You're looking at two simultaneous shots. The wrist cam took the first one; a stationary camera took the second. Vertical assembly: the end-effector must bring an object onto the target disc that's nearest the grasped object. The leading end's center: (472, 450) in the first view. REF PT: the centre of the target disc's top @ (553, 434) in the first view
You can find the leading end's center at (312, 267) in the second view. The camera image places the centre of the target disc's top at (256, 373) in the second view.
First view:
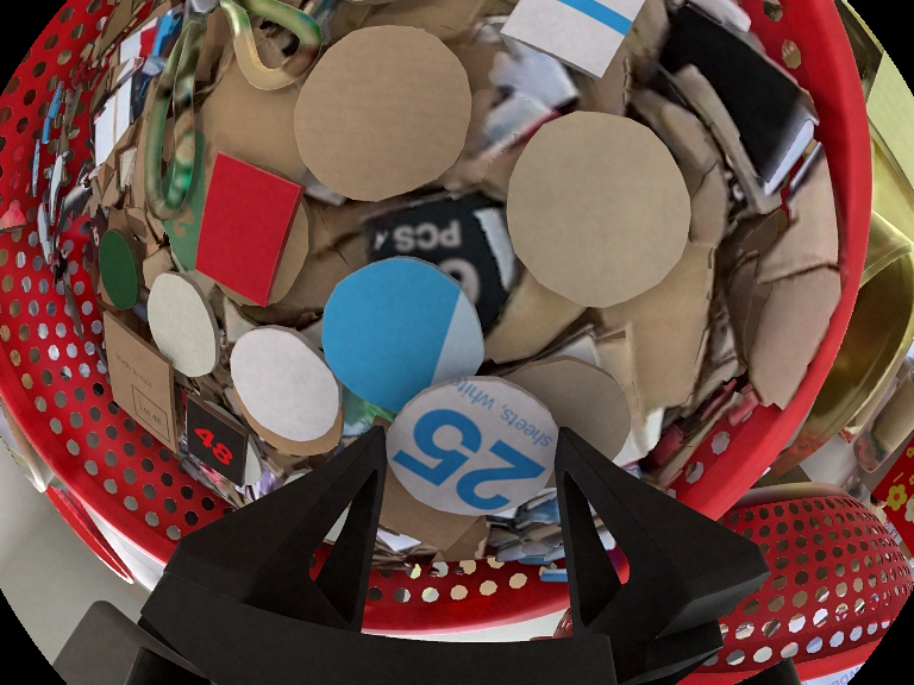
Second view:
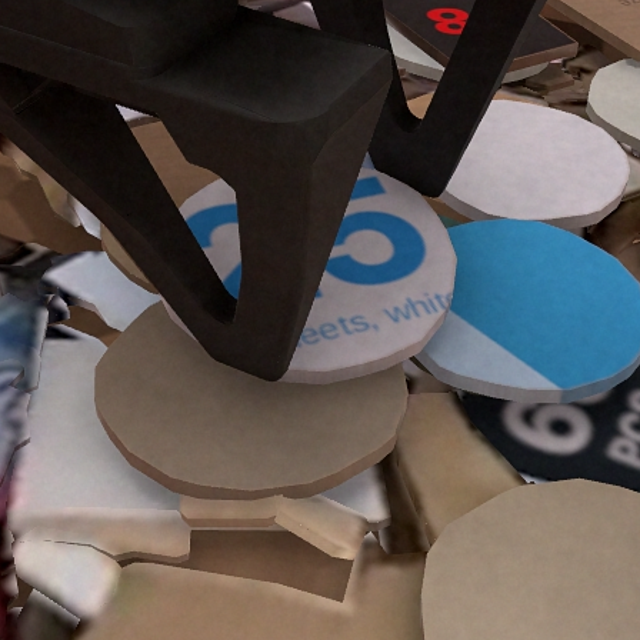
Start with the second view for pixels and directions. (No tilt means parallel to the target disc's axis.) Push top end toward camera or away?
away
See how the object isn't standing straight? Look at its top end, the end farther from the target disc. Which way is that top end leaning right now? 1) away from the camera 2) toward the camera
2
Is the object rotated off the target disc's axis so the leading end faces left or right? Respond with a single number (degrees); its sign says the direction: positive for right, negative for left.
-2
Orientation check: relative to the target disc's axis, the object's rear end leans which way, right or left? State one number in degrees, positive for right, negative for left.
2
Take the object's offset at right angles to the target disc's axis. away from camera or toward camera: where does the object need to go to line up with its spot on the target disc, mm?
toward camera, 25.8 mm
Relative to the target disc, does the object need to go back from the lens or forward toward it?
Forward toward the lens, 25.8 mm.
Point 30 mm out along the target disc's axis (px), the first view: (562, 500)
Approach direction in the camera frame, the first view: [0.12, -0.40, 0.91]
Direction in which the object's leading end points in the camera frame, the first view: [0.03, -0.32, 0.95]
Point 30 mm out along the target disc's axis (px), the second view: (252, 239)
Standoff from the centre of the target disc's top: 4.1 mm
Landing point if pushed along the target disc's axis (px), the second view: (312, 284)
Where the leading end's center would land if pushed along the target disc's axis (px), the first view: (473, 443)
